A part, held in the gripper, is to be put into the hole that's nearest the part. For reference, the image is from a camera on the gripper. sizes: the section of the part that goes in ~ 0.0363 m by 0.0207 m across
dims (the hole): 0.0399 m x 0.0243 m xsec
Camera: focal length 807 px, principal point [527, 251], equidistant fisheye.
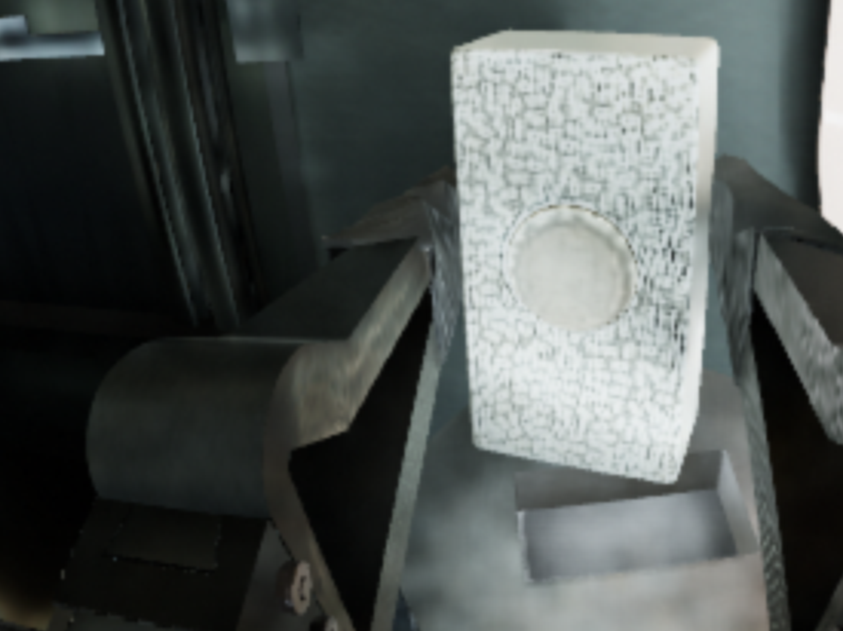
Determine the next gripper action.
Swing the part's tail end 11° closer to the camera, pivoting on its leading end. Roll it 25° counterclockwise, as seen from its tail end. Shift the part 0.0088 m right and 0.0124 m closer to the camera. Then push it straight in.

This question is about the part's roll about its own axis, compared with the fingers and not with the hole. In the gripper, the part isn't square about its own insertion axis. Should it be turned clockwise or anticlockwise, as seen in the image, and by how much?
anticlockwise, 15°

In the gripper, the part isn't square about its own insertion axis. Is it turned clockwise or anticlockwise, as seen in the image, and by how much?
clockwise, 15°

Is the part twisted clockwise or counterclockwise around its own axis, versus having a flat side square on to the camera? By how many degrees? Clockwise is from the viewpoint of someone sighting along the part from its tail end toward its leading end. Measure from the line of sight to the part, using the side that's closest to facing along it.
Clockwise, 15°

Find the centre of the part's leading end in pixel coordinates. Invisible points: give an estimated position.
[587, 434]

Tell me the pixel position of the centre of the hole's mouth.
[633, 512]

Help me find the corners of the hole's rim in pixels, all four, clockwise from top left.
[513, 472], [725, 448], [761, 552], [524, 583]

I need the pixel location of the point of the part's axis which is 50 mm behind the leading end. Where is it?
[590, 164]

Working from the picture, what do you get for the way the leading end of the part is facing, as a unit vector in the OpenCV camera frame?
[0.02, 0.92, 0.39]

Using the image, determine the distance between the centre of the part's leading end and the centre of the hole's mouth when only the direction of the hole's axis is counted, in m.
0.0063 m

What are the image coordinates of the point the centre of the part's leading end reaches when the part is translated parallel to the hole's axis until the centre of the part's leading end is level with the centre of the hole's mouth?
[586, 457]

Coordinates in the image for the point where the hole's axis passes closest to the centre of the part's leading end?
[635, 490]

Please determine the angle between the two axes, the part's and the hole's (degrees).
11°
